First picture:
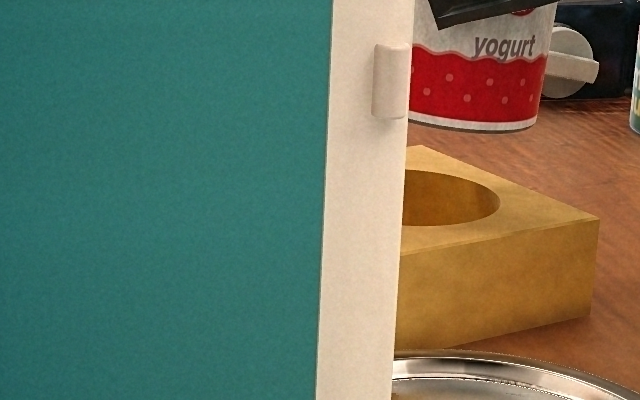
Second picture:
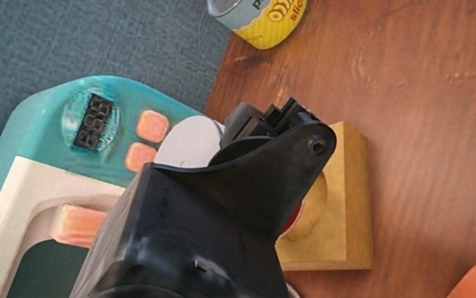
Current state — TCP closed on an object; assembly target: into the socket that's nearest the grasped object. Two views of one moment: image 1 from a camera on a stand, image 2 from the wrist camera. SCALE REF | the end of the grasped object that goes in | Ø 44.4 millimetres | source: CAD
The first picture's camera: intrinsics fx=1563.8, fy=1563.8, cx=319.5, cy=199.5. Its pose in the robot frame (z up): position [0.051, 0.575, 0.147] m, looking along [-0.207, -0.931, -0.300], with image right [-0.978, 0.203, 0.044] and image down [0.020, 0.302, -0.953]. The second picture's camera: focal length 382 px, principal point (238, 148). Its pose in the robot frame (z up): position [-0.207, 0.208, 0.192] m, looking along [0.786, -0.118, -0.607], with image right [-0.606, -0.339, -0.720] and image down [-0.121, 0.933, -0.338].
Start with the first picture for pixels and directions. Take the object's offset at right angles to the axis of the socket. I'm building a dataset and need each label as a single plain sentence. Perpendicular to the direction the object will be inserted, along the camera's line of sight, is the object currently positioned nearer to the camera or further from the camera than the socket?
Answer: It is positioned nearer to the camera.

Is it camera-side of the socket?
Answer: Yes.

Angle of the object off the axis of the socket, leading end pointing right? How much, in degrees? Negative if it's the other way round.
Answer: -5

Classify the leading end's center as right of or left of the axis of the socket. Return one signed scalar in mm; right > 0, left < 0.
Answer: 9.9

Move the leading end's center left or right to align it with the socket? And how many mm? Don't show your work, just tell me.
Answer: left, 9.9 mm
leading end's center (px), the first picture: (449, 110)
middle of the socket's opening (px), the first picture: (405, 195)
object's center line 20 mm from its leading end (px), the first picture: (461, 34)
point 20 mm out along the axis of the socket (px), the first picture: (409, 121)
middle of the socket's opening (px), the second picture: (290, 197)
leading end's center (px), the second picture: (270, 198)
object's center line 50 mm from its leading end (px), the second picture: (199, 171)
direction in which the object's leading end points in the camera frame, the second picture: [0.67, 0.32, 0.67]
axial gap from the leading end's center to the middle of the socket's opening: 24.0 mm
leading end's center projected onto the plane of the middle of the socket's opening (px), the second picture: (299, 209)
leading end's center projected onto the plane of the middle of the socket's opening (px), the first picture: (442, 200)
